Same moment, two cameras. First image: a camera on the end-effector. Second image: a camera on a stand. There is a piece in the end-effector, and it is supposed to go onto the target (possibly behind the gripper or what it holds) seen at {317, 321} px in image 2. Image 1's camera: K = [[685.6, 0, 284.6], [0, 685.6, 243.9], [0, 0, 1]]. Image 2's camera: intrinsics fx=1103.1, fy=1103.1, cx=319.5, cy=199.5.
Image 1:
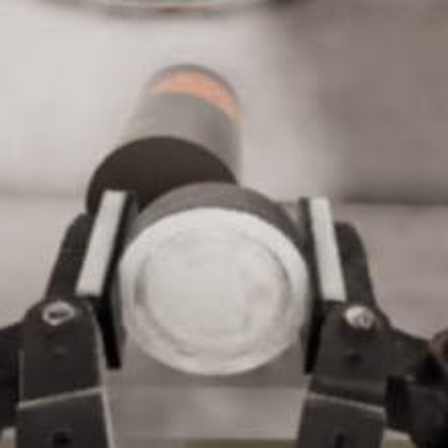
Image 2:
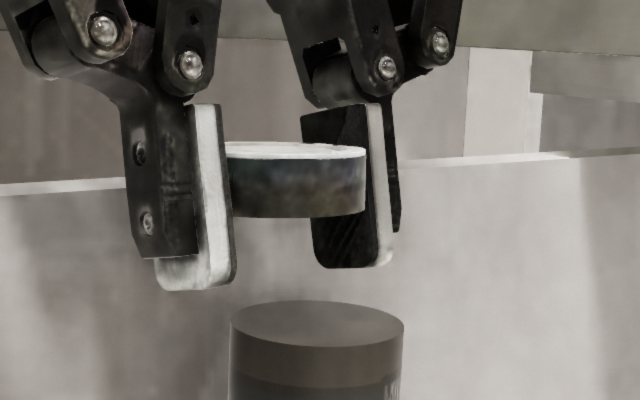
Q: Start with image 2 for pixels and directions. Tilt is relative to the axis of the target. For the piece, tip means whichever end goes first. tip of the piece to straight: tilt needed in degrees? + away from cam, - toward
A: +3°
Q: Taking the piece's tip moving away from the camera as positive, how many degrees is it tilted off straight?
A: -3°
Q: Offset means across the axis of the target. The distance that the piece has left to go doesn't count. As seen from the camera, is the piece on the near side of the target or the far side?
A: near
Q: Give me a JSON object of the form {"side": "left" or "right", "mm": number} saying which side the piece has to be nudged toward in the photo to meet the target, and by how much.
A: {"side": "right", "mm": 11.0}
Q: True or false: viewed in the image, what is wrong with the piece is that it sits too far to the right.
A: False
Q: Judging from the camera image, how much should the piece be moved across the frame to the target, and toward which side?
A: 11.0 mm toward the right
